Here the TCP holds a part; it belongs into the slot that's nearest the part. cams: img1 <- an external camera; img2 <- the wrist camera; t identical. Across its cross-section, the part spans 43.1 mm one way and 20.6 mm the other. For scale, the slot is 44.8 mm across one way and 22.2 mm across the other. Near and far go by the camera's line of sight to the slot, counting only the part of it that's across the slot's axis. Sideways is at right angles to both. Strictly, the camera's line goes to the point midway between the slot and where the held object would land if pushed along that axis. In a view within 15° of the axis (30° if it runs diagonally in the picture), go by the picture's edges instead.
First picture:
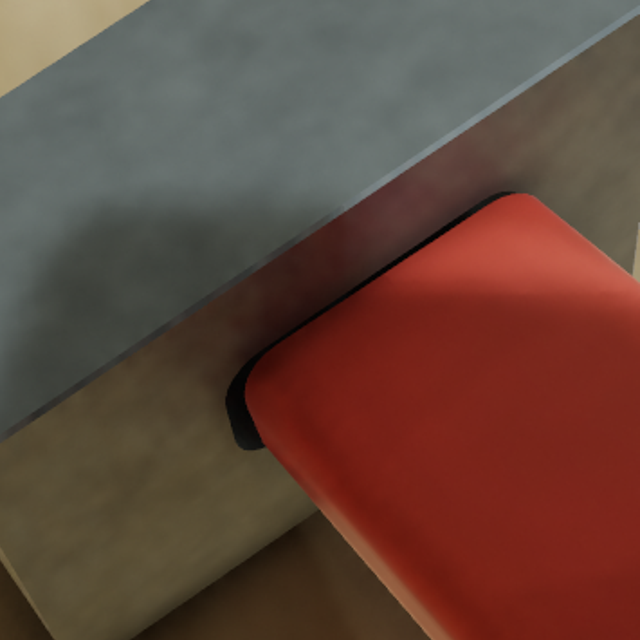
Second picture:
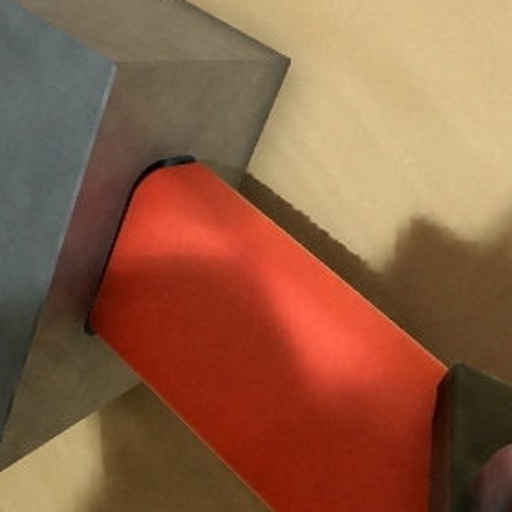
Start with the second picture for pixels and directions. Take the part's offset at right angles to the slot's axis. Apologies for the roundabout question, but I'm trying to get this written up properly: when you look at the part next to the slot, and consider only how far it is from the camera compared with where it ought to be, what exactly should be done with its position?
Move it farther from the camera
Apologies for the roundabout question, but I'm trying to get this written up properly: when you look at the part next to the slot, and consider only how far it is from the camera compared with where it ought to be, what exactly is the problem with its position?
It's too close to the camera
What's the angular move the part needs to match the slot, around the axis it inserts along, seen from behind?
3 degrees clockwise
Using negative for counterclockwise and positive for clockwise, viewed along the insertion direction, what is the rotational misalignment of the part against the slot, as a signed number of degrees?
-3°
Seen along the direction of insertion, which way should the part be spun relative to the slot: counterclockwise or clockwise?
It should be spun clockwise.
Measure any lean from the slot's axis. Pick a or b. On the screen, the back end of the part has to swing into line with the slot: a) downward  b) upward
b
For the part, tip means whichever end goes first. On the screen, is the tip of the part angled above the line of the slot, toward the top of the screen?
Yes
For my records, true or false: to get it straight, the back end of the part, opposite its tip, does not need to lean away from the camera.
False
